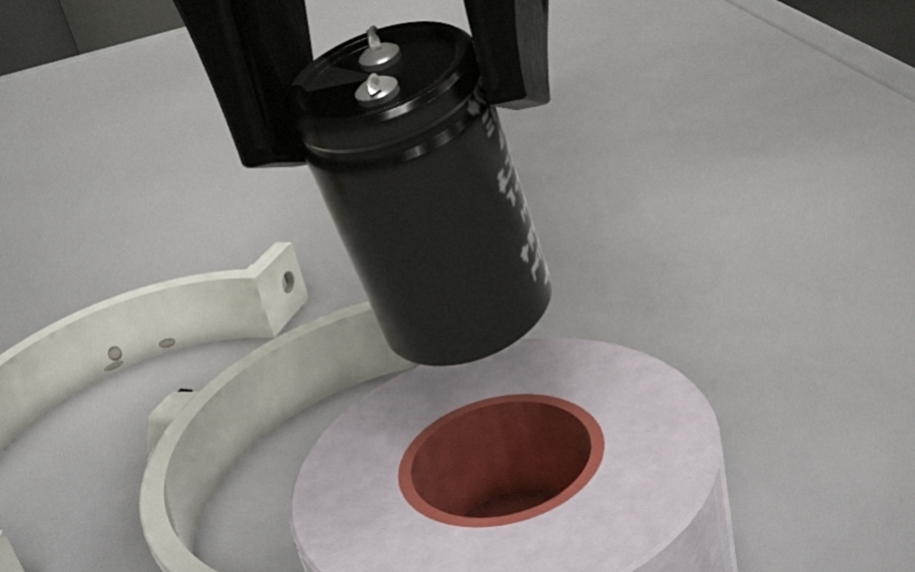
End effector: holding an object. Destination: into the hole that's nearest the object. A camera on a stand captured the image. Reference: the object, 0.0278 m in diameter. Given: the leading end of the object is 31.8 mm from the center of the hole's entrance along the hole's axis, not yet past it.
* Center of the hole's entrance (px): (500, 456)
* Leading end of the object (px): (469, 311)
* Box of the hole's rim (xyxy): [410, 401, 590, 517]
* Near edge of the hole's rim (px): (514, 513)
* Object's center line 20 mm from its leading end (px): (430, 210)
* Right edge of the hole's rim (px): (589, 434)
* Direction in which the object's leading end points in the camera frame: [0.28, 0.76, 0.59]
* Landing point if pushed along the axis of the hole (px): (506, 468)

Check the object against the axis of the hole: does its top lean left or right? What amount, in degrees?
6° left

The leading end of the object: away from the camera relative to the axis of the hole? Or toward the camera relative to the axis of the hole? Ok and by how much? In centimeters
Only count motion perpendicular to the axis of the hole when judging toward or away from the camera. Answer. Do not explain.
0.37 cm toward

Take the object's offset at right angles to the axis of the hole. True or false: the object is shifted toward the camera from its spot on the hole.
True

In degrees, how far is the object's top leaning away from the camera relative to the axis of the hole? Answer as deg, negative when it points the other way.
-7

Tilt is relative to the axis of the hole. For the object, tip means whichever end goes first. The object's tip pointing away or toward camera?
away
